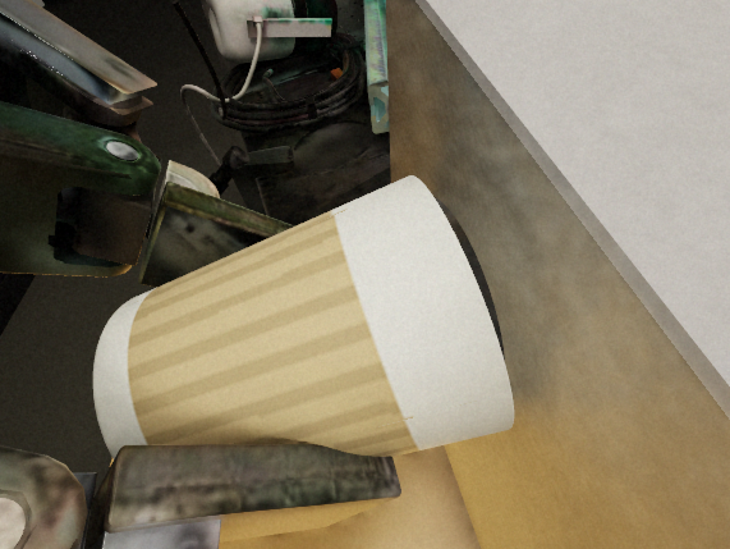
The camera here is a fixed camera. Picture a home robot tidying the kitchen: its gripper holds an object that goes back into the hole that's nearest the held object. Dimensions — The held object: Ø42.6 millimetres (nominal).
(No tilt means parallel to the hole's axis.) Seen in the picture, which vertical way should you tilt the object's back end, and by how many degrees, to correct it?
Up, 3°

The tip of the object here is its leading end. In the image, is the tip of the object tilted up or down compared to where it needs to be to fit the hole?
up

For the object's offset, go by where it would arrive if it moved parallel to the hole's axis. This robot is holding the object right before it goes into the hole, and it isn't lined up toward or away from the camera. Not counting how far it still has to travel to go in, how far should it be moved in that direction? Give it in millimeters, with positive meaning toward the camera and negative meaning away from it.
-16 mm

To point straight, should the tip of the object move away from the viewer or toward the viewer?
away

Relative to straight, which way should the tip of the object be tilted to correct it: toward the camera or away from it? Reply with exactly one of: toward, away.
away
